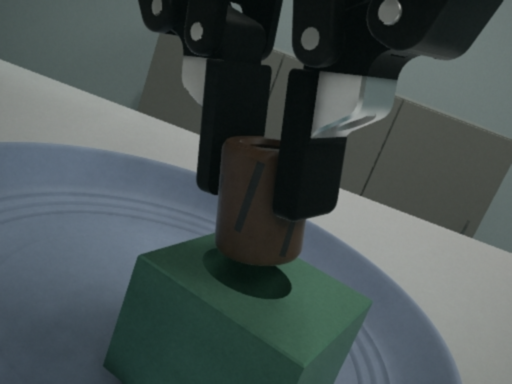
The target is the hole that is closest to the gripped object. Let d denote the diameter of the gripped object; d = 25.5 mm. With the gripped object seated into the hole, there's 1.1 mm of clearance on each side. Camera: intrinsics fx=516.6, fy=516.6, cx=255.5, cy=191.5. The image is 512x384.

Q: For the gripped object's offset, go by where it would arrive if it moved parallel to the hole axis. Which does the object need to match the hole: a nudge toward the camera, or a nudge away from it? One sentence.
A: It needs a nudge toward the camera.
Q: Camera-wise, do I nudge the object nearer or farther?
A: nearer
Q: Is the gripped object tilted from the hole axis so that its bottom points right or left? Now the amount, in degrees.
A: 14 degrees right
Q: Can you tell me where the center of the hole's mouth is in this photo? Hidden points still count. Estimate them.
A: (247, 271)
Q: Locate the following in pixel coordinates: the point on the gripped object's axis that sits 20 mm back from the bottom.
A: (264, 183)
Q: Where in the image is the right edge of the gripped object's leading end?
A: (300, 256)
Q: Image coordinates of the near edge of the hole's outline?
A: (239, 292)
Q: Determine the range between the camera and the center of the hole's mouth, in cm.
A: 15.3 cm
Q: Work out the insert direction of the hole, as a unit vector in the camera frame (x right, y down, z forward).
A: [-0.34, 0.90, 0.28]
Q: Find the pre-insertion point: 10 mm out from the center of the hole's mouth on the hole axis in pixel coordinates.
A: (259, 242)
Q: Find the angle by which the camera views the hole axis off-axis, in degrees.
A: 65
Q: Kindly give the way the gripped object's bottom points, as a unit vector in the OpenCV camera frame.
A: [-0.10, 0.96, 0.25]
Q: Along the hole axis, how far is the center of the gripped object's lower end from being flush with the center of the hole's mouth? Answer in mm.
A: 7.0 mm
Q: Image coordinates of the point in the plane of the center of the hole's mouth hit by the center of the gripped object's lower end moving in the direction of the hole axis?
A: (249, 270)
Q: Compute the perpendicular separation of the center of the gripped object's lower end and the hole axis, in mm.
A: 1.6
